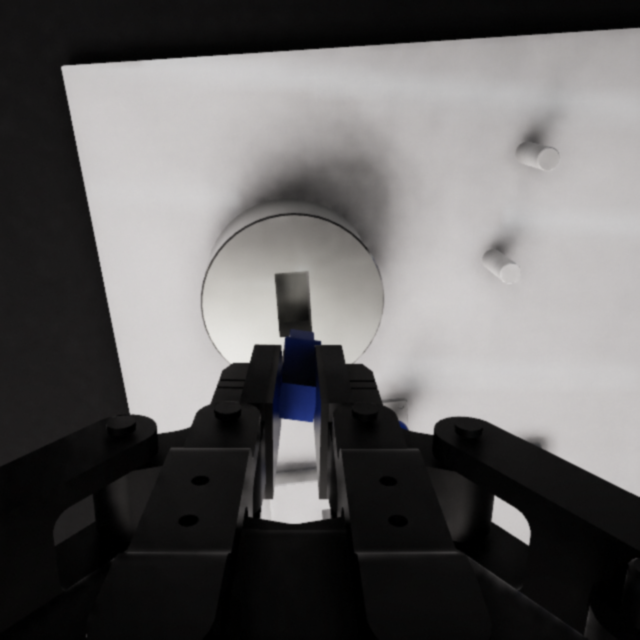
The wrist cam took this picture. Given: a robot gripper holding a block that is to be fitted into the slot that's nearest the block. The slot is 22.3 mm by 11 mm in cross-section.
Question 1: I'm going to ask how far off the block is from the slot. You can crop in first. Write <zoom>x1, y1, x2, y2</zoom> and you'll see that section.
<zoom>140, 200, 370, 430</zoom>
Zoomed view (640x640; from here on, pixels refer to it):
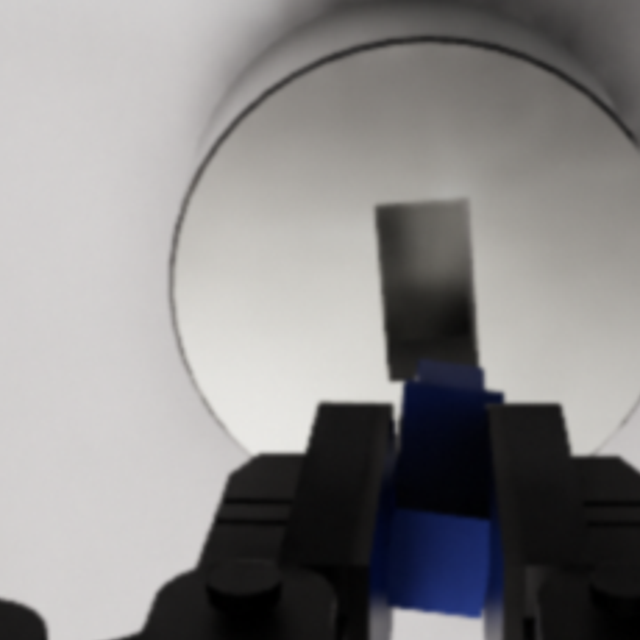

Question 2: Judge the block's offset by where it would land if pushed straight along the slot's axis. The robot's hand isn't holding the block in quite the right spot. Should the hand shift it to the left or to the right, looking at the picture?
It should shift it to the right.

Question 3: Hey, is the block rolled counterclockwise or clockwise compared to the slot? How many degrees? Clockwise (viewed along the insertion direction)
clockwise, 12°

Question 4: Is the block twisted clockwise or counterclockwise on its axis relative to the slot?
clockwise

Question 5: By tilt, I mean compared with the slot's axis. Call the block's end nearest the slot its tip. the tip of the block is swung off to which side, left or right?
right

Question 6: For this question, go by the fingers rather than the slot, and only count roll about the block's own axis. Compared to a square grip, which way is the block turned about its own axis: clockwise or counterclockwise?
clockwise

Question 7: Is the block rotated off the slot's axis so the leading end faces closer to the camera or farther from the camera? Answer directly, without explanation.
farther

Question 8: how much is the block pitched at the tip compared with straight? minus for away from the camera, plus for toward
-2°

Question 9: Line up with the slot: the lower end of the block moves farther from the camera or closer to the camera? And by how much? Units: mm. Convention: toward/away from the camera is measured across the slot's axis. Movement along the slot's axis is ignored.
closer, 3.8 mm

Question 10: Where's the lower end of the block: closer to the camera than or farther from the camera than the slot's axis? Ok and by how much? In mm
farther, 3.8 mm

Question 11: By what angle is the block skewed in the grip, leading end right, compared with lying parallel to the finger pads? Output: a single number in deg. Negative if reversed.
-1
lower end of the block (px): (438, 446)
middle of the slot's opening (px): (428, 291)
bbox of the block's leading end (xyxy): [393, 358, 483, 530]
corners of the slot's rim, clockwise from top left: (374, 205), (468, 197), (479, 374), (388, 382)
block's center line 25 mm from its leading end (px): (438, 558)
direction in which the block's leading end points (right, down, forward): [-0.04, -0.33, 0.94]
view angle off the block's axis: 23°
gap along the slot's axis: 34.8 mm
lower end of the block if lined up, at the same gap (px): (448, 409)
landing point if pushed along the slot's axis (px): (419, 323)
